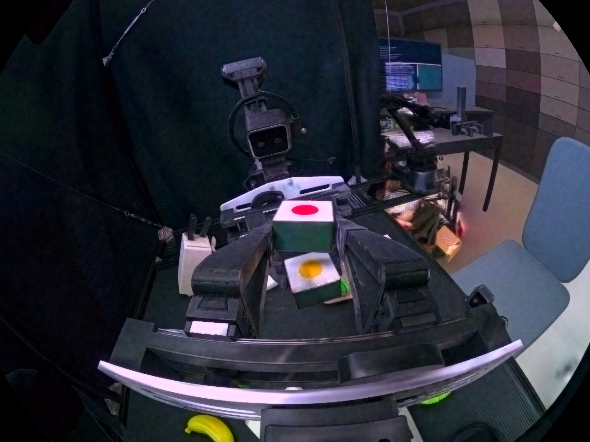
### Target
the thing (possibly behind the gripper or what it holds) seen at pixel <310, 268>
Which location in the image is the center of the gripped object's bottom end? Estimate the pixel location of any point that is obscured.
x=305, y=238

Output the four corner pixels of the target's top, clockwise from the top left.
x=282, y=259, x=326, y=247, x=342, y=279, x=291, y=294

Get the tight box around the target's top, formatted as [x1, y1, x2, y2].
[282, 247, 342, 294]

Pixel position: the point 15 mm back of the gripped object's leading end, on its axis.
x=305, y=219

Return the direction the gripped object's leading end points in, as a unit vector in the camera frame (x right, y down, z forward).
[0.03, 0.91, 0.41]

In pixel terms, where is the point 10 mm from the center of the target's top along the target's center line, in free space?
x=308, y=259

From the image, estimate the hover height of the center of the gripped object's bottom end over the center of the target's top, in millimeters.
28

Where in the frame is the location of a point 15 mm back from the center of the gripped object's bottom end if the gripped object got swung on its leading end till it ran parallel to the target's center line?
x=302, y=221

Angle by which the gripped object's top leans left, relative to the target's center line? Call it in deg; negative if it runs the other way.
-9

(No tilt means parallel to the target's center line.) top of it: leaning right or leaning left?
right

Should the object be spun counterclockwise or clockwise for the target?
Counterclockwise

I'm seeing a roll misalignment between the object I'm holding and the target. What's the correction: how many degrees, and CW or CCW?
18° CCW

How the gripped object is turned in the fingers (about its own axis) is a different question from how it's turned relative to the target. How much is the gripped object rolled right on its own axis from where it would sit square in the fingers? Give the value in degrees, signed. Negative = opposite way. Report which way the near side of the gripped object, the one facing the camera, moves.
-6

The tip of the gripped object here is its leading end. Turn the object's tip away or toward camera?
away
